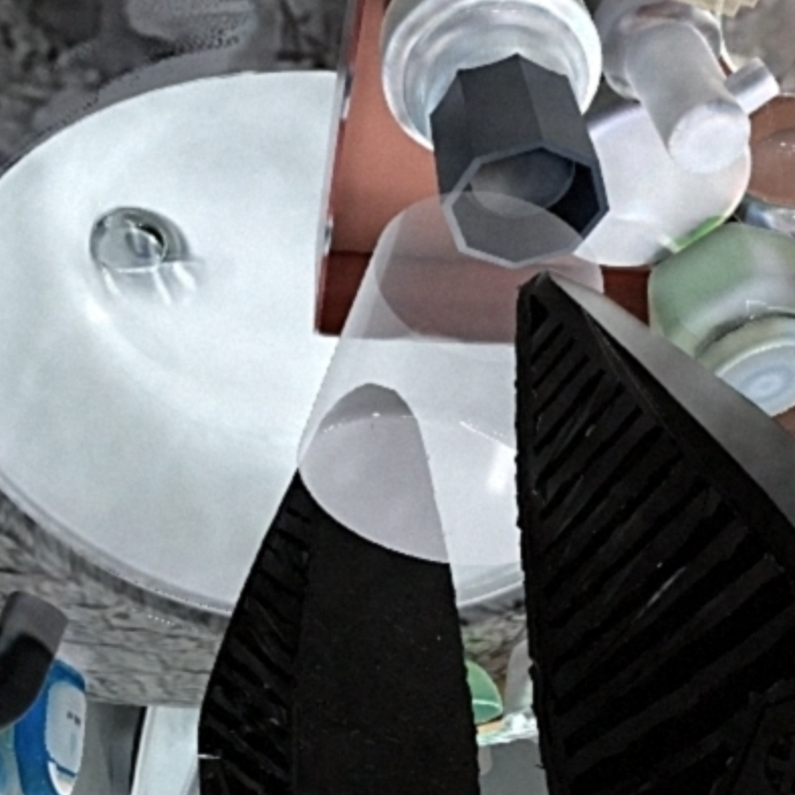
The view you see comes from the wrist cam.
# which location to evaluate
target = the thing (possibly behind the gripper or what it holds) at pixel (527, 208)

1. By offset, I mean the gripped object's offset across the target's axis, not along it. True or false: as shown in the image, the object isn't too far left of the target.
False
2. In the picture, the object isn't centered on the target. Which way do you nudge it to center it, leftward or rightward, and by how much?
Rightward, 8 mm
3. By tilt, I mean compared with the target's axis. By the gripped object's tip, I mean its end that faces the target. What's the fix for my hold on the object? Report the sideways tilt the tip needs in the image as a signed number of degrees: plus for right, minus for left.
-16°
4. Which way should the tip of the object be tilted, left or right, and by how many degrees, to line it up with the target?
Left, 16 degrees
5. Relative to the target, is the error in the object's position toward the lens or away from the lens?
Toward the lens
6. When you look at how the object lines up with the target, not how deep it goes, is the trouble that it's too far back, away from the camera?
No
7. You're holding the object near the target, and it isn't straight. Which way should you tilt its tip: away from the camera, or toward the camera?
toward
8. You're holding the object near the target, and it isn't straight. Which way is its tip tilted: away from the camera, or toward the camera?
away
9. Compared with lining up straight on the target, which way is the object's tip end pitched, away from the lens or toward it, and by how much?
Away from the lens, 6°
